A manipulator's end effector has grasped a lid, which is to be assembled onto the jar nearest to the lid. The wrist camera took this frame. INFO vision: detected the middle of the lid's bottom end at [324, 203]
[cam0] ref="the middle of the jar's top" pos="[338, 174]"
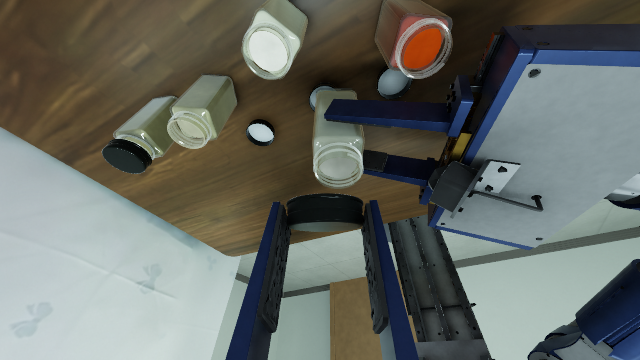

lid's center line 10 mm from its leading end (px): [325, 222]
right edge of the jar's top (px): [362, 173]
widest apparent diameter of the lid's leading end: 77 px
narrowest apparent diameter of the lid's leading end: 18 px
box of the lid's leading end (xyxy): [286, 192, 363, 211]
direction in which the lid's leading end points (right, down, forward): [-0.01, -0.94, 0.34]
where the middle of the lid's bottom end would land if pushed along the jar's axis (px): [325, 153]
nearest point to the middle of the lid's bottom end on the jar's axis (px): [340, 223]
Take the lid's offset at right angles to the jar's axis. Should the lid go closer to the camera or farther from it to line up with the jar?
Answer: Farther
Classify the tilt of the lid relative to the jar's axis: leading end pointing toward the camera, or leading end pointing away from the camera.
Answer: toward
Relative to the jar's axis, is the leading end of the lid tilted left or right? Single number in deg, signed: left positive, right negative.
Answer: 0
